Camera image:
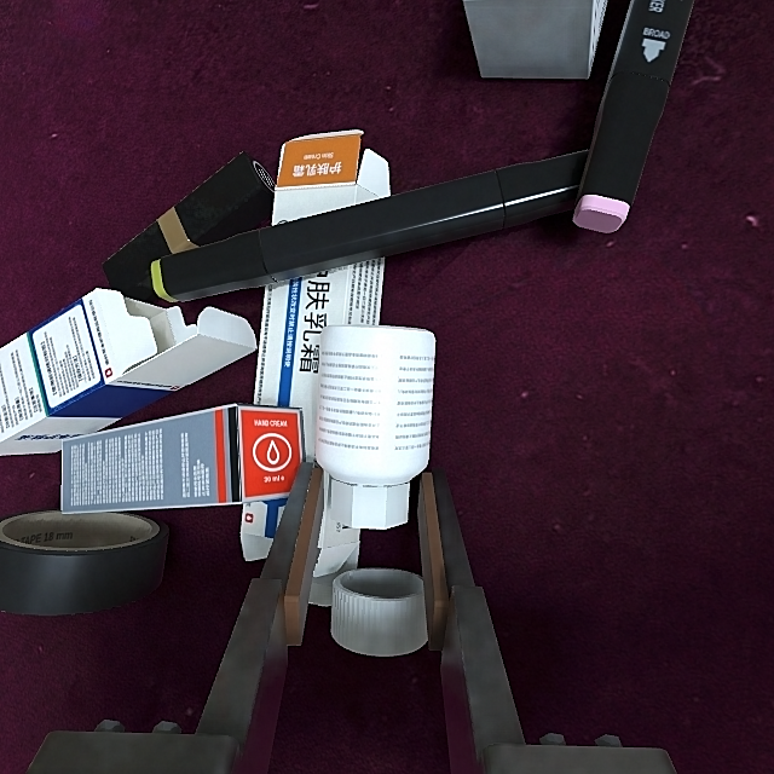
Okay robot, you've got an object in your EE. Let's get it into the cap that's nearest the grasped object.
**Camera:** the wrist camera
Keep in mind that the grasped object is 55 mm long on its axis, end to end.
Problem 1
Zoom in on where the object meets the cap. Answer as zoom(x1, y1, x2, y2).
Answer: zoom(130, 180, 610, 660)
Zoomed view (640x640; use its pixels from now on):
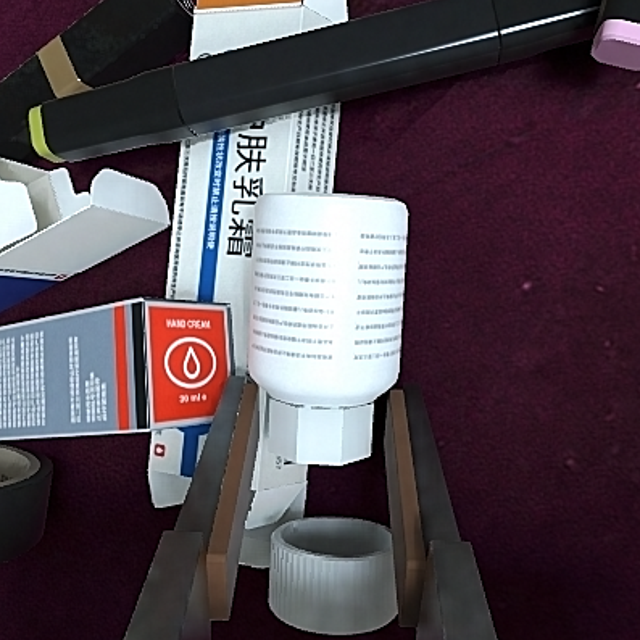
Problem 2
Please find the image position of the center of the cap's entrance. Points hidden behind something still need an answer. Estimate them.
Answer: (337, 535)
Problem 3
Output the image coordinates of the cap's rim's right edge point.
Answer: (394, 538)
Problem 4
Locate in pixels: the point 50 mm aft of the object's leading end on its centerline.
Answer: (331, 222)
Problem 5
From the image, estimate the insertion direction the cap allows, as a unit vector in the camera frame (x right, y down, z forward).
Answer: [-0.05, 1.00, -0.06]
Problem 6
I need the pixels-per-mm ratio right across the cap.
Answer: 4.5
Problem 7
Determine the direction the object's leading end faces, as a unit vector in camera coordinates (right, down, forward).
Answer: [-0.05, 1.00, 0.07]
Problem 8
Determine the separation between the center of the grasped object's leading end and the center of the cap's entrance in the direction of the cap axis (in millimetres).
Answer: 19.7 mm
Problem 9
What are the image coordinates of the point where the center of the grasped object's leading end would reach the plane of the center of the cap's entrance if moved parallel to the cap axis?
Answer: (315, 537)
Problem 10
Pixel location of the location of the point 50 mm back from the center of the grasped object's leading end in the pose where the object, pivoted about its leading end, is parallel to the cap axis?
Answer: (330, 224)
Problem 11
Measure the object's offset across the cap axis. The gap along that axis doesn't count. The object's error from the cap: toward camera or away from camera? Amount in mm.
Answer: Toward camera, 2.1 mm.
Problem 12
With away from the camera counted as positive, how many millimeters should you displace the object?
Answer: 2.1 mm
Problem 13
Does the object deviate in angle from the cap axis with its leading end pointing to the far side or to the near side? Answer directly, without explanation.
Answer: far side
